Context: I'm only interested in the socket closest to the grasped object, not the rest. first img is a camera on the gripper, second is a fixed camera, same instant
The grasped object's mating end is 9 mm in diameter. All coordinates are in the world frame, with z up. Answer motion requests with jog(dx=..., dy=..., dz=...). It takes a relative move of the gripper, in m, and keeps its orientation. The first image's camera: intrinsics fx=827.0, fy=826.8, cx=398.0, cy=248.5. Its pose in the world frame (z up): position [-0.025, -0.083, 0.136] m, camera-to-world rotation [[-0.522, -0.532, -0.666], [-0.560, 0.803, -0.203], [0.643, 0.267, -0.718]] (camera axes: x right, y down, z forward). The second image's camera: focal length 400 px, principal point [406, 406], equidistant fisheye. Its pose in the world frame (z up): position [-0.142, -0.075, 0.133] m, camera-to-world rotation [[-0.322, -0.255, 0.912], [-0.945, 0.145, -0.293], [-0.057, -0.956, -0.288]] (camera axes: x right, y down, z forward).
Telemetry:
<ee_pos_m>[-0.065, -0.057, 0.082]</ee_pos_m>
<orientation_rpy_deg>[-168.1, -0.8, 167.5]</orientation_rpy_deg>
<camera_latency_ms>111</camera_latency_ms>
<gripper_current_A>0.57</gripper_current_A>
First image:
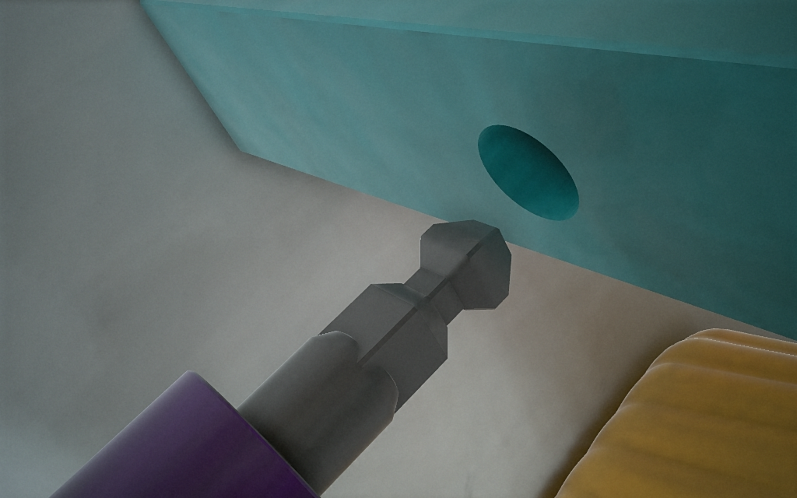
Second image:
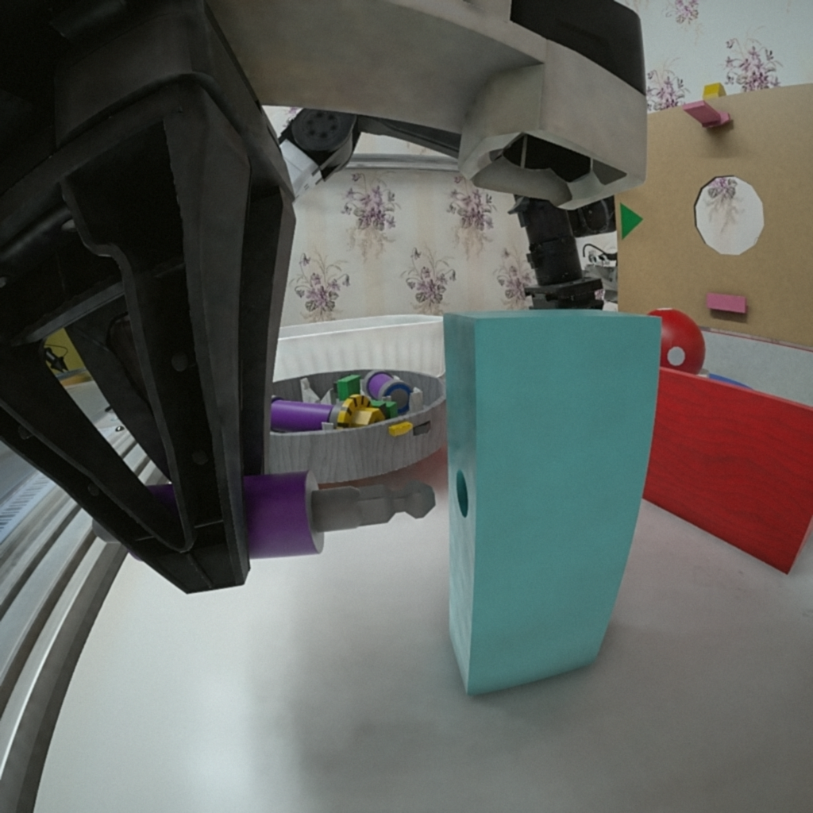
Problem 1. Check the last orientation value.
[-168.1, -0.8, 167.5]
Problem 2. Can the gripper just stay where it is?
jog(dx=0.000, dy=0.000, dz=0.000)
